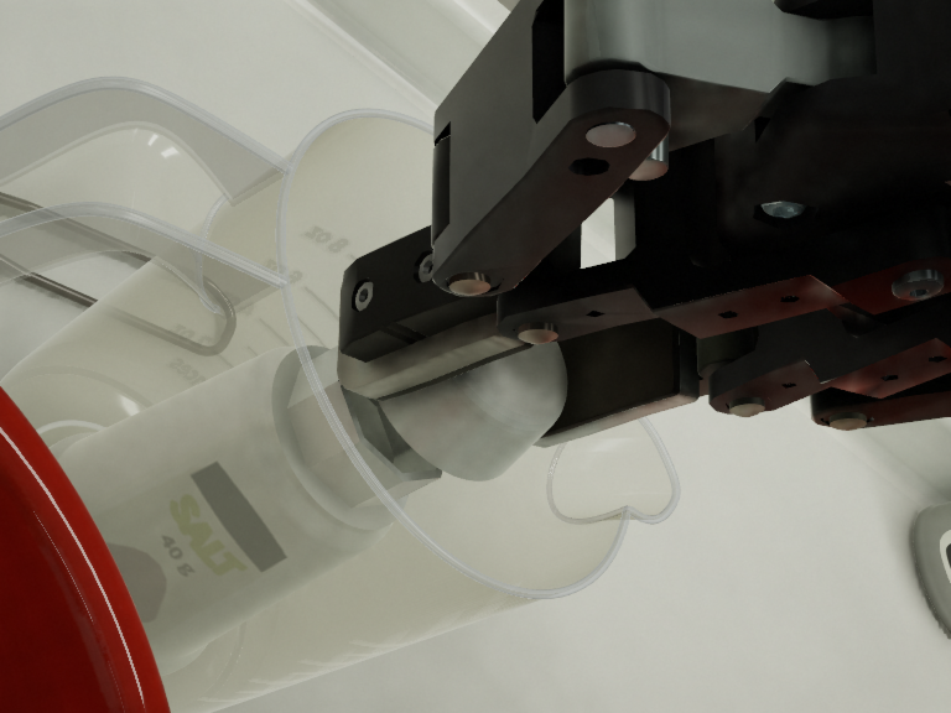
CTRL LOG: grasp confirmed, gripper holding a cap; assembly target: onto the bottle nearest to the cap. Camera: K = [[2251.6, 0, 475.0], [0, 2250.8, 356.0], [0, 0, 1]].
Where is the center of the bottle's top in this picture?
(396, 408)
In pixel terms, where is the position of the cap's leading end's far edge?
(493, 364)
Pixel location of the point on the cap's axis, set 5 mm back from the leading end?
(463, 376)
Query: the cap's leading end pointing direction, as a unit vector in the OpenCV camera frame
[-0.66, 0.50, 0.56]
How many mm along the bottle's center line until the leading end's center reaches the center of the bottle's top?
6.2 mm
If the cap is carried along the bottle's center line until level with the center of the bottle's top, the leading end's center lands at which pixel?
(414, 407)
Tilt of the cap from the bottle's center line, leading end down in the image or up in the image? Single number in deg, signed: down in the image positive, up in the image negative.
+8
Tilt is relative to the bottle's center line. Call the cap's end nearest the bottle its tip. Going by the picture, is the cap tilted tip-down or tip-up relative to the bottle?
tip-down
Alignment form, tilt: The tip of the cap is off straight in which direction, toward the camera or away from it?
The tip is off straight by 3° away from the camera.
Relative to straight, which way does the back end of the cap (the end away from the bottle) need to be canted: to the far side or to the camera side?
Far side
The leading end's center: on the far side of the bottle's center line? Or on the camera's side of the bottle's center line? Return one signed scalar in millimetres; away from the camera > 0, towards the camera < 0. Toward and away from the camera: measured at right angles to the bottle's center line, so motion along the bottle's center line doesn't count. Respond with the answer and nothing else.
+4.8
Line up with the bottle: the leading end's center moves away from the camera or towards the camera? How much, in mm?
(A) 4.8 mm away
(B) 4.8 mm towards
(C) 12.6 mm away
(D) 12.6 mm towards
B
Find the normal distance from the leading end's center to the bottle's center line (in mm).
4.9
